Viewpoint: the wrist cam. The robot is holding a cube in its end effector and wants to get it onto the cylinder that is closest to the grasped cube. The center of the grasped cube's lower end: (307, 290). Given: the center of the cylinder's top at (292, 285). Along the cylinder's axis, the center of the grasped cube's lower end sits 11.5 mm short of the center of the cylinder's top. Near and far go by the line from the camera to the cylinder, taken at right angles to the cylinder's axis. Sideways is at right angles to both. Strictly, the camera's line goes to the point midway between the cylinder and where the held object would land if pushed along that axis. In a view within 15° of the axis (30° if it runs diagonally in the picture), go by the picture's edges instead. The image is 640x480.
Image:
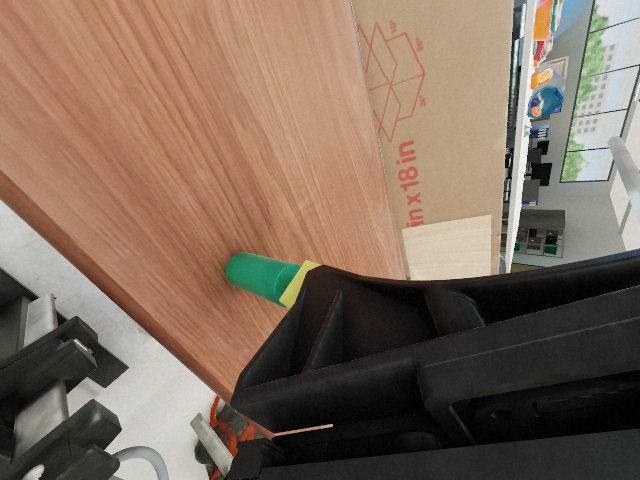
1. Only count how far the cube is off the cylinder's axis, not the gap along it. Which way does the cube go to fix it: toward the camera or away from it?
Toward the camera, 2.8 mm.
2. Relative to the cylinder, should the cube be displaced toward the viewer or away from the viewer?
Toward the viewer
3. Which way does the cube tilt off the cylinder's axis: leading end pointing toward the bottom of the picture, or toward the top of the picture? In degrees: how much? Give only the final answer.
Up, 6 deg
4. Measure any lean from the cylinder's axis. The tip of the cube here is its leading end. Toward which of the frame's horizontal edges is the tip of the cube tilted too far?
Toward the top edge
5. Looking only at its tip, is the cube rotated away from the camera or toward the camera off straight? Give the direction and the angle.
Away from the camera, 15°
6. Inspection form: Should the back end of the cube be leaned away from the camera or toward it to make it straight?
The back end should be leaned 15° away from the camera.
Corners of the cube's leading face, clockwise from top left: (305, 258), (333, 281), (309, 320), (277, 300)
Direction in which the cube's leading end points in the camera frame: [-0.55, -0.10, 0.83]
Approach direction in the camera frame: [-0.75, -0.10, 0.65]
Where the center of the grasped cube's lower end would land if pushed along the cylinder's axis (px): (295, 286)
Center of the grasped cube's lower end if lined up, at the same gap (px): (304, 289)
